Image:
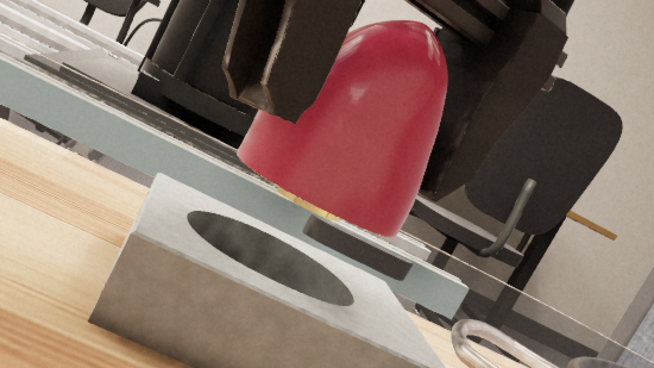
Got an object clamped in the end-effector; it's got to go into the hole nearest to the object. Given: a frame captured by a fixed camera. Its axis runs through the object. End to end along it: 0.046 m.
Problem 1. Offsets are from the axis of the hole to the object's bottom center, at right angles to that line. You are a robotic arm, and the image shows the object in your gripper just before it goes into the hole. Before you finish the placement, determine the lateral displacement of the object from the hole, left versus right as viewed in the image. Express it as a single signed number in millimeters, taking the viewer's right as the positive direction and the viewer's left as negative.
+2.5 mm
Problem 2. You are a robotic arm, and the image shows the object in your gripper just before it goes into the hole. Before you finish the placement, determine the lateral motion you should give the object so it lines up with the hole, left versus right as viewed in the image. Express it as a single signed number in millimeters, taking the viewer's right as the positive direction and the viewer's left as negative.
-2.5 mm
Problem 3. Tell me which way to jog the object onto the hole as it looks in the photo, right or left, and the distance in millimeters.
Left, 2.5 millimeters
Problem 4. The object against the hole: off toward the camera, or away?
away
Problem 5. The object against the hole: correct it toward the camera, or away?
toward the camera
